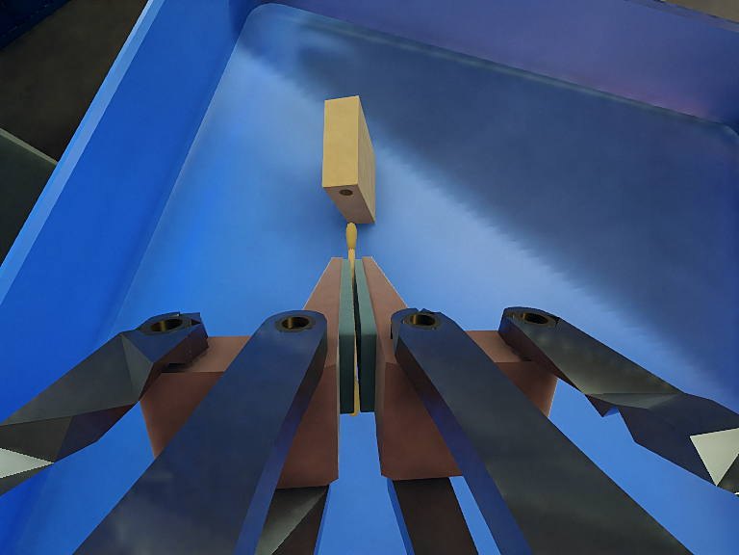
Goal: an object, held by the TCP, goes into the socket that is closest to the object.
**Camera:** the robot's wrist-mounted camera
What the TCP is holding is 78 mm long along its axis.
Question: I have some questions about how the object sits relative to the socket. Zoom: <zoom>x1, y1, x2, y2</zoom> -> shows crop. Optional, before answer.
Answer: <zoom>290, 160, 430, 300</zoom>
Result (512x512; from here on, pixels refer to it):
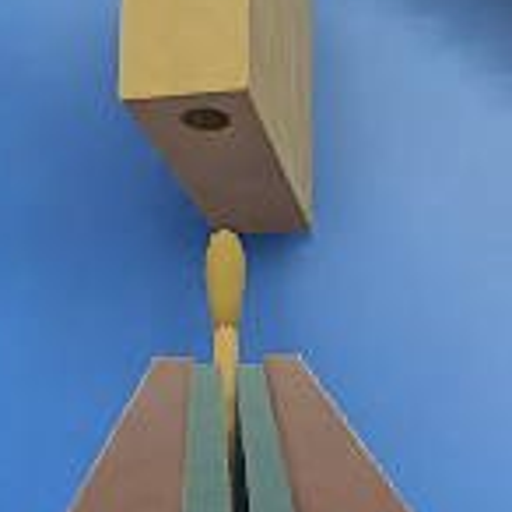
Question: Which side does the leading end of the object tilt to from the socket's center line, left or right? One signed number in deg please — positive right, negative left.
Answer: -1
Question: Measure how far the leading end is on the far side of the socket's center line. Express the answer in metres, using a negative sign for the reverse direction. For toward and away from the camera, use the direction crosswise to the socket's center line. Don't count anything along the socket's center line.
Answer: 0.004
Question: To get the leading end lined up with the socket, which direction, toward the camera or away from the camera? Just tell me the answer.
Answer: Toward
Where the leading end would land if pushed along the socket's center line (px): (226, 135)
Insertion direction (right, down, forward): [0.00, -0.99, 0.16]
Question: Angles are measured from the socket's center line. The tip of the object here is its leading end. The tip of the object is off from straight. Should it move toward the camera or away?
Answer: toward
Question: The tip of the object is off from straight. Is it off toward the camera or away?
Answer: away
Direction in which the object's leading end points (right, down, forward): [-0.03, -0.94, 0.35]
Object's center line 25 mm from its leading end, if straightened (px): (221, 435)
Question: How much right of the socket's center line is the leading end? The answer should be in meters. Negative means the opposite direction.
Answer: 0.003
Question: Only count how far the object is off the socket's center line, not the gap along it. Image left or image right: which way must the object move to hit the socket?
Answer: Image left
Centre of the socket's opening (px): (205, 119)
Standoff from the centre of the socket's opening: 0.013 m
